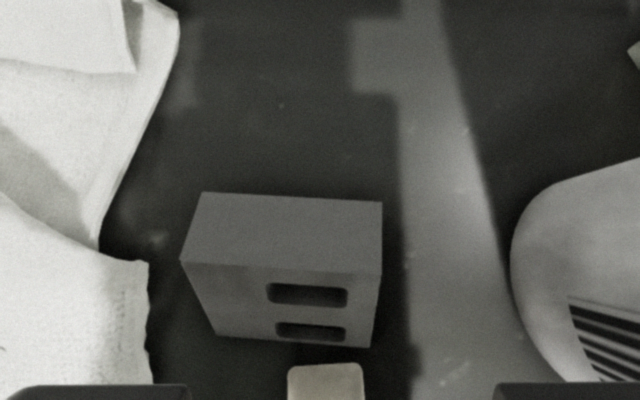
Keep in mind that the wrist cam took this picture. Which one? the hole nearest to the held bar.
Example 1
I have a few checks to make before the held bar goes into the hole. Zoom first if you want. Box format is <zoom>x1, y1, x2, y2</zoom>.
<zoom>270, 230, 440, 400</zoom>
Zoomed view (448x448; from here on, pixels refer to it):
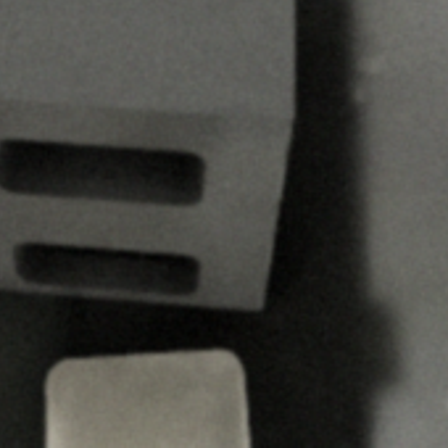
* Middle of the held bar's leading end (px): (145, 359)
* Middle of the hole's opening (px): (106, 269)
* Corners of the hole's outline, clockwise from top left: (8, 241), (201, 256), (198, 297), (18, 282)
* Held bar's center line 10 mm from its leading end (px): (150, 440)
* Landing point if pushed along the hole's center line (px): (153, 265)
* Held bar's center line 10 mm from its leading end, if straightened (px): (139, 437)

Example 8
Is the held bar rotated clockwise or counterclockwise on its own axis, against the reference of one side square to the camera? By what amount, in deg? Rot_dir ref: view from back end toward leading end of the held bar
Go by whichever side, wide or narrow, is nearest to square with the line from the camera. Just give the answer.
5° counterclockwise

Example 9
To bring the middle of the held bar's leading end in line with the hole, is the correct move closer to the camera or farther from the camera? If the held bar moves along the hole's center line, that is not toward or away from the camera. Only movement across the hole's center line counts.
Farther

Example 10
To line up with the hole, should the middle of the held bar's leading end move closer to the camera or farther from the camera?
Farther

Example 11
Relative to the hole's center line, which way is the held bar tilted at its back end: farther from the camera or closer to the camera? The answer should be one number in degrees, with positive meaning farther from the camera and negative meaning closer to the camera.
+9

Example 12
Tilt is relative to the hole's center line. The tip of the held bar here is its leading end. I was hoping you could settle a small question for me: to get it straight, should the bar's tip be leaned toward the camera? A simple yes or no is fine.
No
